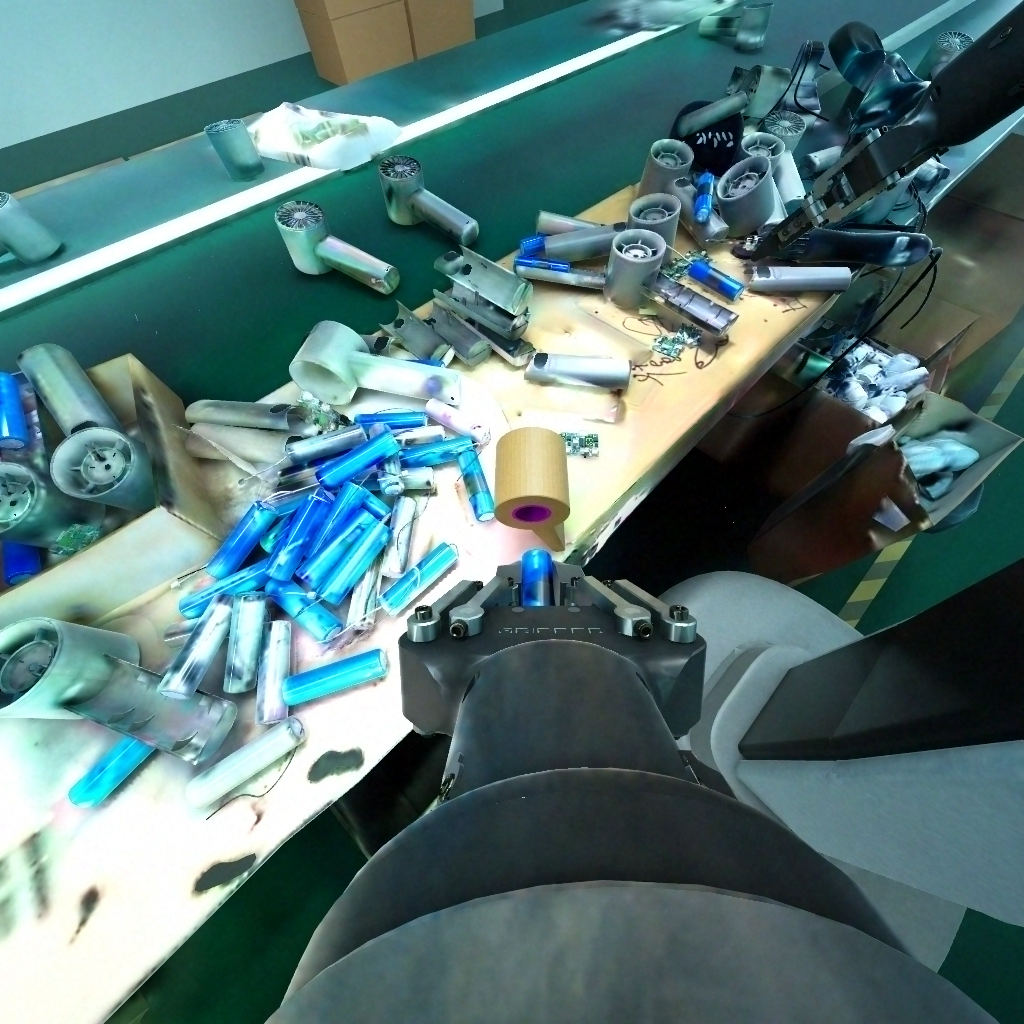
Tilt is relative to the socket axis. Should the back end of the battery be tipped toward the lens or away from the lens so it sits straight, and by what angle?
Away from the lens, 15°
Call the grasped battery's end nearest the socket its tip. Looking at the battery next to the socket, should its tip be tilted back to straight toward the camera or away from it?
Its tip should be tilted back toward the camera.
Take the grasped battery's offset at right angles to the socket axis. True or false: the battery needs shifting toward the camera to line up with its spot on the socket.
False
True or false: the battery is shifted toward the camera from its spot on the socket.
True
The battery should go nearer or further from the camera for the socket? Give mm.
Further, 3 mm.
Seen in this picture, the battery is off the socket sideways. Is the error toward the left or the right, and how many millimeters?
Toward the right, 2 mm
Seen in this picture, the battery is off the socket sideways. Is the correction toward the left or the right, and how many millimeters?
Toward the left, 2 mm
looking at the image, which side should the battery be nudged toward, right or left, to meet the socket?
left
